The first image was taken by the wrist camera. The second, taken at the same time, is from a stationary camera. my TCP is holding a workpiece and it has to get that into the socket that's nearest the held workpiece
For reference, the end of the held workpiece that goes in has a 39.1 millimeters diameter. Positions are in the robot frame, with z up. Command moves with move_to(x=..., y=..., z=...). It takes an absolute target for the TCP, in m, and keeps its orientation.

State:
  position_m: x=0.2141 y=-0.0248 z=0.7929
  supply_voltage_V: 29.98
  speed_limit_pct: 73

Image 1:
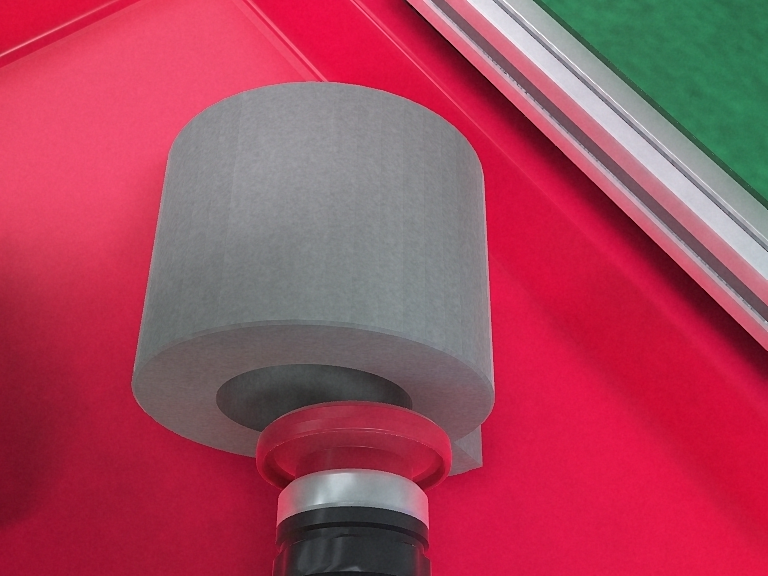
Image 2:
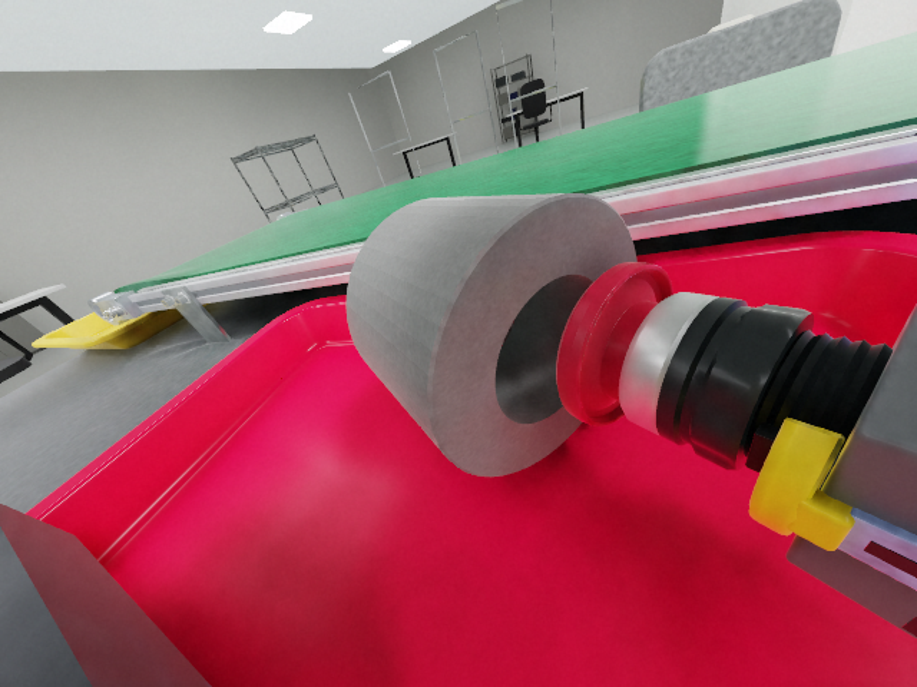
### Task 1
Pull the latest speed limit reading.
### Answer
73%
